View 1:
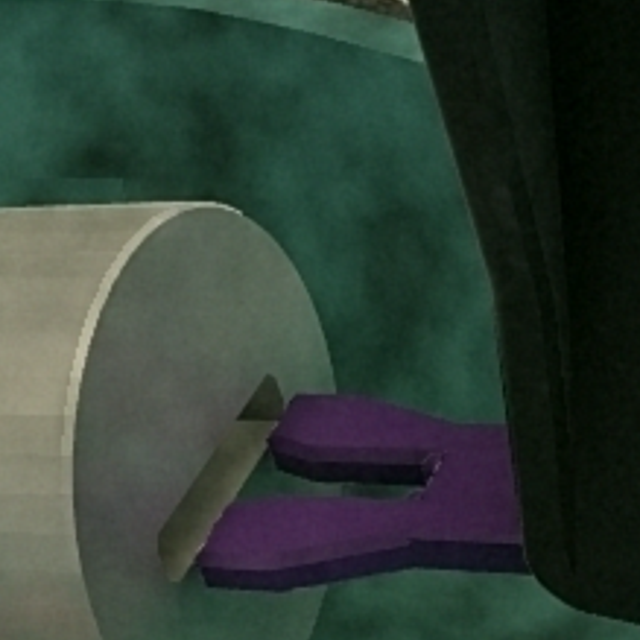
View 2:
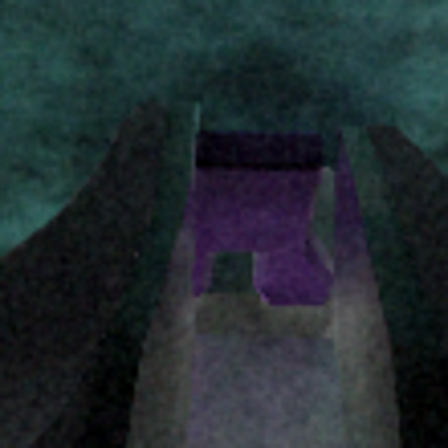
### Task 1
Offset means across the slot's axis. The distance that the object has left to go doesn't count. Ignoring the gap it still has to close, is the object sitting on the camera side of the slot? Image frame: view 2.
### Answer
No
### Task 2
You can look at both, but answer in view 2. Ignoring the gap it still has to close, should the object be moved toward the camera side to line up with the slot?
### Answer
Yes
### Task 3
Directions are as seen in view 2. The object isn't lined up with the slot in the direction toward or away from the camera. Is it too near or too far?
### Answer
Too far
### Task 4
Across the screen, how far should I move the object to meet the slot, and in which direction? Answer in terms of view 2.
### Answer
2 mm to the right
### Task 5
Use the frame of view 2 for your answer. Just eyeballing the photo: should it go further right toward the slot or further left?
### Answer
It should go further right.
